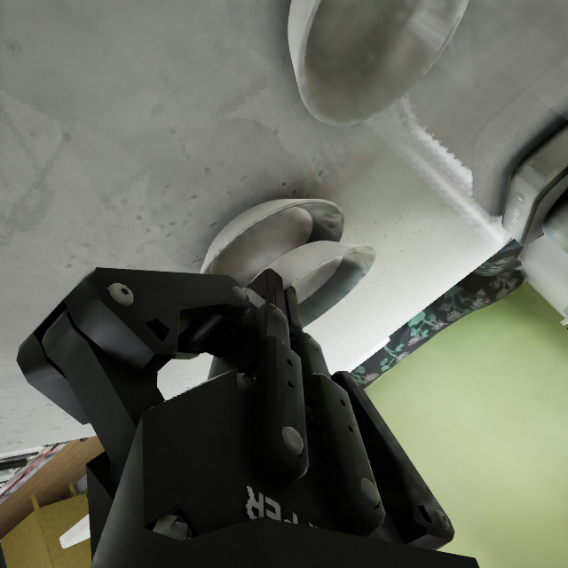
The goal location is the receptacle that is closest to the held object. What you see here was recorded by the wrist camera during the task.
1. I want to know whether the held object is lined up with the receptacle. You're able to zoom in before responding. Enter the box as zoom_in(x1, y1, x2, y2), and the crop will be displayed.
zoom_in(100, 150, 410, 460)
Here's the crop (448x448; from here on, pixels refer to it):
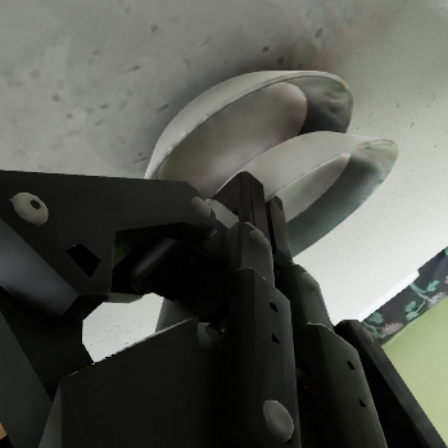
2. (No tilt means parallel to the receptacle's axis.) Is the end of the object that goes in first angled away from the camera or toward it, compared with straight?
toward
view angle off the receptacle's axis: 64°
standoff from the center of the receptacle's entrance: 6.1 mm
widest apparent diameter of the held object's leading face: 158 px
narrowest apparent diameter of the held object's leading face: 51 px
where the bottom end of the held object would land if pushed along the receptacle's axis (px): [256, 169]
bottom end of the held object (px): [265, 181]
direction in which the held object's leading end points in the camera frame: [-0.55, -0.78, 0.30]
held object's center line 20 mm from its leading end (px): [296, 225]
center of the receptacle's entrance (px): [251, 167]
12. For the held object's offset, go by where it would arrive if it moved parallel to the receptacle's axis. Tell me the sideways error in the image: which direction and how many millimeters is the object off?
Right, 1.2 mm
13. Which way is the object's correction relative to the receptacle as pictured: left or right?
Left
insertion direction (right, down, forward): [-0.53, -0.75, 0.40]
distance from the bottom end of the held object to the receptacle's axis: 4.0 mm
